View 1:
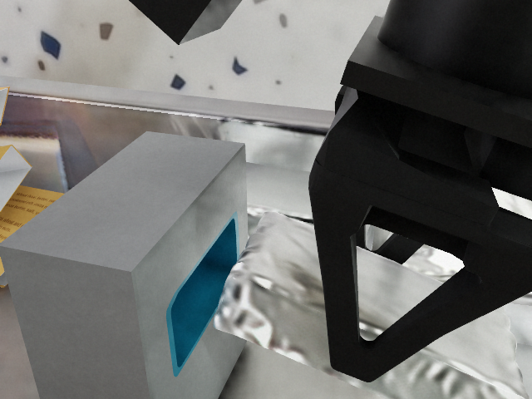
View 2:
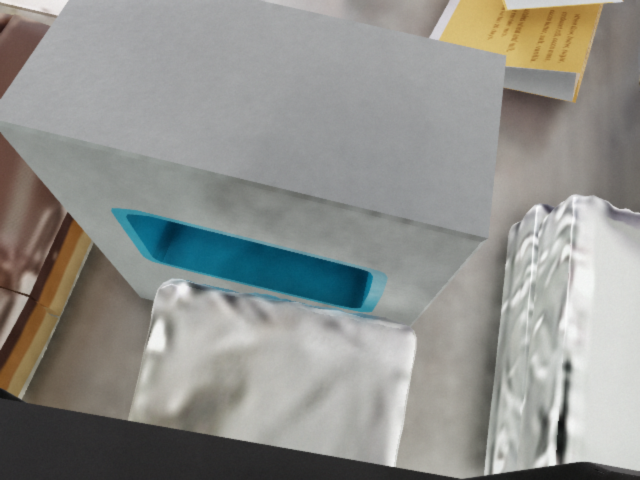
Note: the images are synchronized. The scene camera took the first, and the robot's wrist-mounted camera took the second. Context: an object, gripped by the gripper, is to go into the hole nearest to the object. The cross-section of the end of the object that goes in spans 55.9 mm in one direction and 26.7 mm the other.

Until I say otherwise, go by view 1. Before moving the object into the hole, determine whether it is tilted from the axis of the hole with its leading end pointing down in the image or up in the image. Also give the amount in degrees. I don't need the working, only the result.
up, 12.5°
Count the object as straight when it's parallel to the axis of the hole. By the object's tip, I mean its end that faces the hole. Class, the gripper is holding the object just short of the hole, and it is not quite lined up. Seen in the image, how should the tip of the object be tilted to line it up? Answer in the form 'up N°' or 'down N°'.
down 12.5°
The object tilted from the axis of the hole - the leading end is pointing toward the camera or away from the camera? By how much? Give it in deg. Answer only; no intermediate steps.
toward, 13.6°
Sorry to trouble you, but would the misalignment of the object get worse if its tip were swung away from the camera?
No
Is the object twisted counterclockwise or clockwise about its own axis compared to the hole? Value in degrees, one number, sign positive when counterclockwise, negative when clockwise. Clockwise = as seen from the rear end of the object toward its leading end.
-7.8
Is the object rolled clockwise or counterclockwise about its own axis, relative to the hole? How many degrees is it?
clockwise, 7.8°
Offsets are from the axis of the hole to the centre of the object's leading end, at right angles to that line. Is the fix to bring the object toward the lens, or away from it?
Toward the lens, 6.2 mm.
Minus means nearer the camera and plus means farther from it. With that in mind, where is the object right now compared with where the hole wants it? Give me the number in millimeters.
+6.2 mm
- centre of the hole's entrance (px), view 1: (208, 286)
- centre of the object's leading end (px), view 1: (238, 260)
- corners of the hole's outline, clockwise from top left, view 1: (235, 214), (237, 274), (177, 372), (169, 304)
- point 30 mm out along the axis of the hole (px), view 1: (286, 302)
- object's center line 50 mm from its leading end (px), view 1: (361, 313)
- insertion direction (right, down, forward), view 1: [-0.95, -0.14, 0.27]
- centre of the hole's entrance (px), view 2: (252, 265)
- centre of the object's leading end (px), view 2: (292, 298)
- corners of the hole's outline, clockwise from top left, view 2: (120, 209), (377, 272), (359, 312), (153, 260)
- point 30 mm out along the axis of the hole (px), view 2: (212, 387)
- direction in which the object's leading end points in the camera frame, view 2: [0.20, -0.97, 0.13]
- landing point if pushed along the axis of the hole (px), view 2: (300, 269)
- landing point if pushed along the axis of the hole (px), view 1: (220, 257)
